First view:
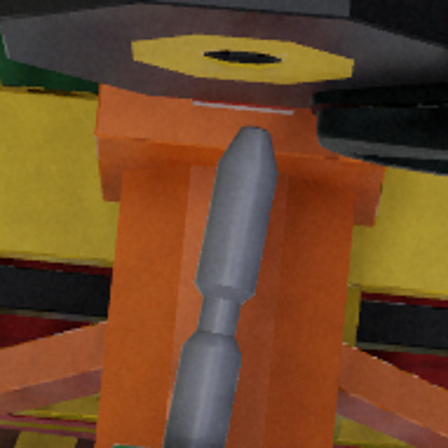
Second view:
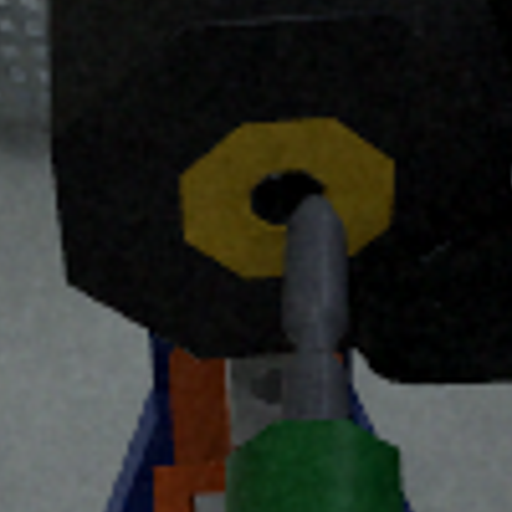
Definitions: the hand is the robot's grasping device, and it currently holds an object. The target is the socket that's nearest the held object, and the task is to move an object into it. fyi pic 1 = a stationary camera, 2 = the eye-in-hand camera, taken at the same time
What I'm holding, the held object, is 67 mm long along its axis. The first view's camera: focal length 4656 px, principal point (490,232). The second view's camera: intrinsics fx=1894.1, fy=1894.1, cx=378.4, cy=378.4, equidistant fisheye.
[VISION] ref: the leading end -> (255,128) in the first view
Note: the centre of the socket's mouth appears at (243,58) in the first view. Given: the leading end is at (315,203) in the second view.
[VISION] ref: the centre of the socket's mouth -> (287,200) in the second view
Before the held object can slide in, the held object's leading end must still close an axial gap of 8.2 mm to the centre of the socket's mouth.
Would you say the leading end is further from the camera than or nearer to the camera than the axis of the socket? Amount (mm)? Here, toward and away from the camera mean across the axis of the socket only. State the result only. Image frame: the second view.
7 mm nearer
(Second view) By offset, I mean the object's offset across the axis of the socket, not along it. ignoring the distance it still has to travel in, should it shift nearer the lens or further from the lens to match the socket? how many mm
further from the lens, 7 mm
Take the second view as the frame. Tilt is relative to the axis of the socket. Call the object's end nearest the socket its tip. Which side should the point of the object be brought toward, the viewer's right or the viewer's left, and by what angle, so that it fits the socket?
The viewer's left, 7°
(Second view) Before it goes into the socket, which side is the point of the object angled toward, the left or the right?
It's angled toward the right.
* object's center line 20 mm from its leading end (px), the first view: (216,327)
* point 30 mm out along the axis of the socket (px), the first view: (220,355)
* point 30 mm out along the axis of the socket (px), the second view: (322,418)
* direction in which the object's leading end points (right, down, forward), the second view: [-0.02, -0.76, 0.65]
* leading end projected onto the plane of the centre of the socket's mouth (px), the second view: (305,148)
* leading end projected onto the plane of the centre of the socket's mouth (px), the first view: (261,46)
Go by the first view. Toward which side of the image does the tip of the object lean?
Right
